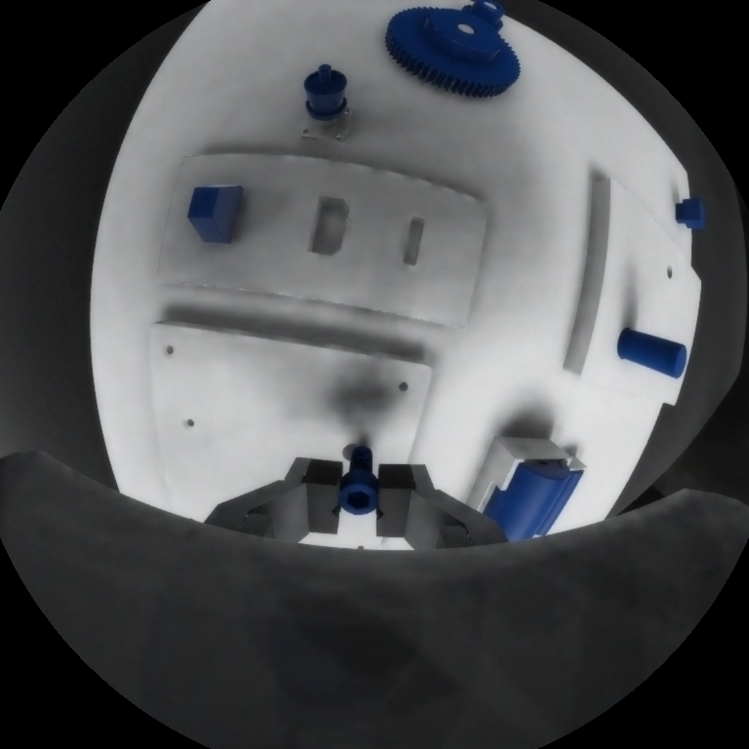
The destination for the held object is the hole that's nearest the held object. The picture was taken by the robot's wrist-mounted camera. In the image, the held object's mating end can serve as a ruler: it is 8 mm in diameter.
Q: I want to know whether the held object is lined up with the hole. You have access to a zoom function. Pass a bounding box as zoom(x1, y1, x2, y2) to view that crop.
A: zoom(310, 410, 410, 510)
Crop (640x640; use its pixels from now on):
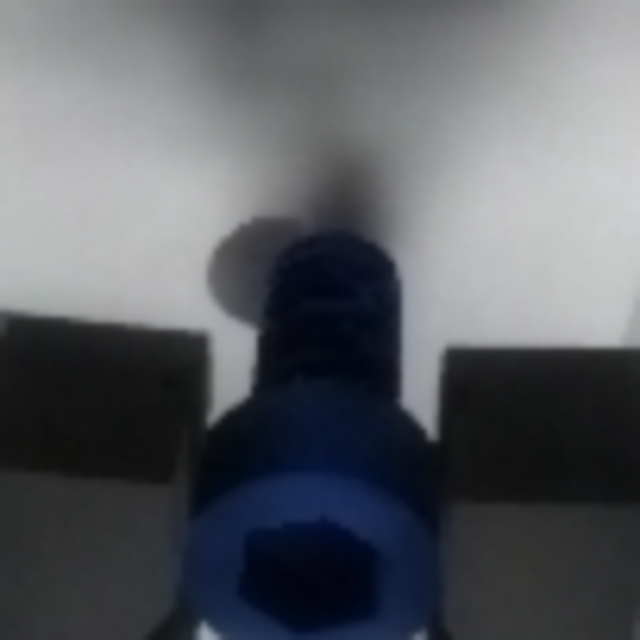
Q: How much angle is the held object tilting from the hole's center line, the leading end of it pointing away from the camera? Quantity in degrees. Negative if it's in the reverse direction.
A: 4
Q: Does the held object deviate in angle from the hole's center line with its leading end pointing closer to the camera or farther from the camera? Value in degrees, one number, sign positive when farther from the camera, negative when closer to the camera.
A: 4
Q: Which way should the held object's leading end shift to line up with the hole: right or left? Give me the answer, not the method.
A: left
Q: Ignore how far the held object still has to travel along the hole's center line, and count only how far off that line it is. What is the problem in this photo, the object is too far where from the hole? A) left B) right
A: B
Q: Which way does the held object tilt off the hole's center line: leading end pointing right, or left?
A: right
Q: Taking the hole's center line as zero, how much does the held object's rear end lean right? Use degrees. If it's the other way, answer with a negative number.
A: -6
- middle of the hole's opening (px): [275, 274]
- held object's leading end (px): [334, 285]
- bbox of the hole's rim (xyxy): [209, 219, 340, 328]
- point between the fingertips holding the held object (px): [322, 441]
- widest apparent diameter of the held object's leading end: 135 px
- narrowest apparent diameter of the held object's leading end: 114 px
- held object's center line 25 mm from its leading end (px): [315, 536]
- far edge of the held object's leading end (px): [340, 341]
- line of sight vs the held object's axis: 30°
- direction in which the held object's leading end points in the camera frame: [0.00, -0.23, 0.97]
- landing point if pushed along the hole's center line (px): [330, 260]
